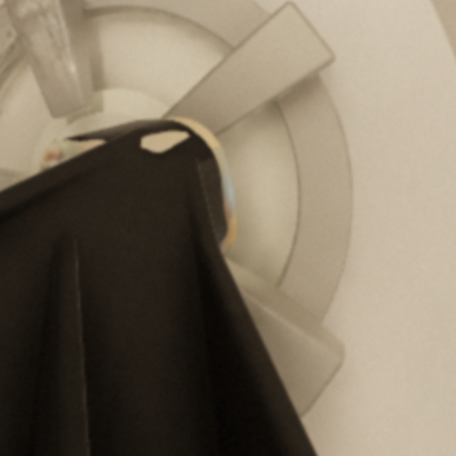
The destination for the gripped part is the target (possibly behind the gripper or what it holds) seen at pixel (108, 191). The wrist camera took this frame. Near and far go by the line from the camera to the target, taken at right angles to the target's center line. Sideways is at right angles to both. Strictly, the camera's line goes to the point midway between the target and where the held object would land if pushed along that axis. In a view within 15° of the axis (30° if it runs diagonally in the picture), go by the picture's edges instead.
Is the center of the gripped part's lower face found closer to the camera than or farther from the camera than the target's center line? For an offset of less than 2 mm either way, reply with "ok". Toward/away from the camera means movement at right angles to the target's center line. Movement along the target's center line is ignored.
closer

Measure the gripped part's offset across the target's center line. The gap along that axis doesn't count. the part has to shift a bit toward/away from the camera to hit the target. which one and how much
away, 29.2 mm

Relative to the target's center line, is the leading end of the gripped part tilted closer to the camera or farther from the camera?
closer

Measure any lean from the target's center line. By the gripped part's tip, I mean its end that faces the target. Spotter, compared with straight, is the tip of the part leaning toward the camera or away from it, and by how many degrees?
Toward the camera, 28°

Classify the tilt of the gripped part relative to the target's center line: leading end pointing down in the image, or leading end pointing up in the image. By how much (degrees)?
0°

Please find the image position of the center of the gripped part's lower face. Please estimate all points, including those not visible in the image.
(184, 184)

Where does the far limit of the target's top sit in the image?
(43, 223)

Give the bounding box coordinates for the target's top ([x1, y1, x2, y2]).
[37, 111, 183, 272]

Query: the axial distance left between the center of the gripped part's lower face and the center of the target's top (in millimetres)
25.2

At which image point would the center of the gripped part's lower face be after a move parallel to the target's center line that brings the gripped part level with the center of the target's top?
(212, 167)
